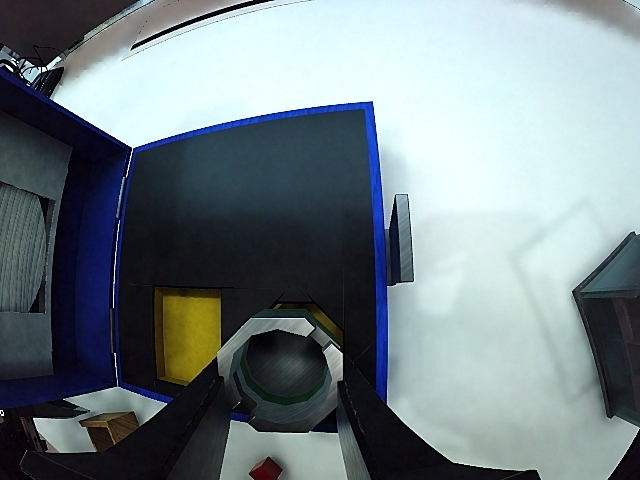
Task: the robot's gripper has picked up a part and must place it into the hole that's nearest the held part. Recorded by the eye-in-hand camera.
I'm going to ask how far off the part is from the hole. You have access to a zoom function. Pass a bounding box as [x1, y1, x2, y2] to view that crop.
[200, 260, 360, 420]
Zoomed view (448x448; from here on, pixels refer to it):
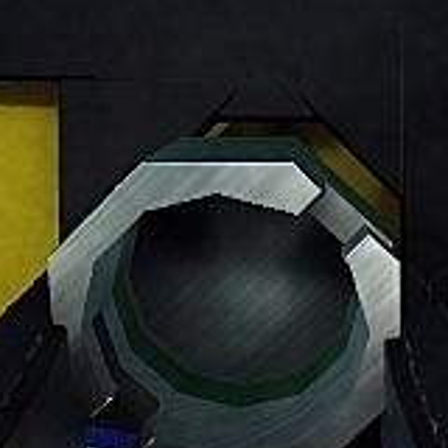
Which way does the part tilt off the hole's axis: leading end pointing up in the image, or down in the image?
Up
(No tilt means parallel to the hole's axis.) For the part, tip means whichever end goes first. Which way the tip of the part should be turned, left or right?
It should be turned to the right.
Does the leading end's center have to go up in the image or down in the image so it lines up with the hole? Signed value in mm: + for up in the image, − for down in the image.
+0.5
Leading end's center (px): (242, 269)
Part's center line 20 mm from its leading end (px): (230, 309)
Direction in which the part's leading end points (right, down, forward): [-0.03, 0.14, 0.99]
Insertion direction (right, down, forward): [0.19, 0.18, 0.96]
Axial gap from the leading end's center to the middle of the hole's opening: 11.8 mm
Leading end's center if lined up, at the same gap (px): (244, 266)
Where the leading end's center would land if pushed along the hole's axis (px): (264, 255)
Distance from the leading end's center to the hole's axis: 0.5 mm
